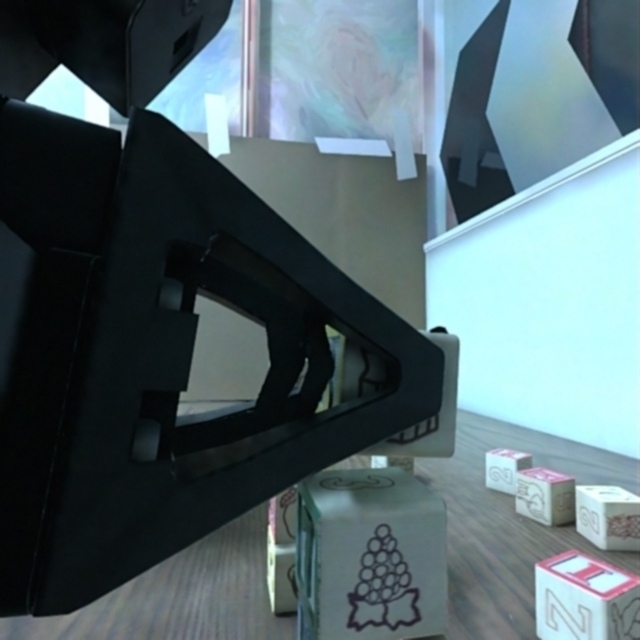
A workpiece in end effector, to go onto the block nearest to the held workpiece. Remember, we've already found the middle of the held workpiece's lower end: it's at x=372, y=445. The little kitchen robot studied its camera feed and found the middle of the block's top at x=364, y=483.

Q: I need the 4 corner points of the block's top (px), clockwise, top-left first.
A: x=296, y=470, x=397, y=464, x=447, y=499, x=317, y=509
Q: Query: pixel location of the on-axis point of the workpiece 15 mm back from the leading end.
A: x=376, y=387
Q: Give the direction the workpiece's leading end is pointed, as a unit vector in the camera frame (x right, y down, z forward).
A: [-0.08, 0.99, -0.10]
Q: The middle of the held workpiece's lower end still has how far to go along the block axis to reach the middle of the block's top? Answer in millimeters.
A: 9 mm
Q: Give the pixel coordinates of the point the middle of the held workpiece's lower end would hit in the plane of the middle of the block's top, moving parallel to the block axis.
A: x=371, y=481
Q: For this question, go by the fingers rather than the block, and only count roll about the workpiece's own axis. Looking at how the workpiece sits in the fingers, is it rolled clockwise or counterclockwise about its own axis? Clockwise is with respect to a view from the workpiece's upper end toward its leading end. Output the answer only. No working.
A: Clockwise
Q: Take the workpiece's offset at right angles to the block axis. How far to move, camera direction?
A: 1 mm toward the camera.
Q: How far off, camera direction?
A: 1 mm too far from the camera.
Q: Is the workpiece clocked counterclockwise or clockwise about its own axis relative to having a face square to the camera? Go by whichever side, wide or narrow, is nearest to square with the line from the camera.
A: Counterclockwise
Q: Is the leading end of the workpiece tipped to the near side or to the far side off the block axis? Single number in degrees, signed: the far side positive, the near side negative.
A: -3
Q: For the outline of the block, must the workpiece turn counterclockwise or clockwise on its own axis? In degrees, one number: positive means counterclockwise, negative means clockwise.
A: -3
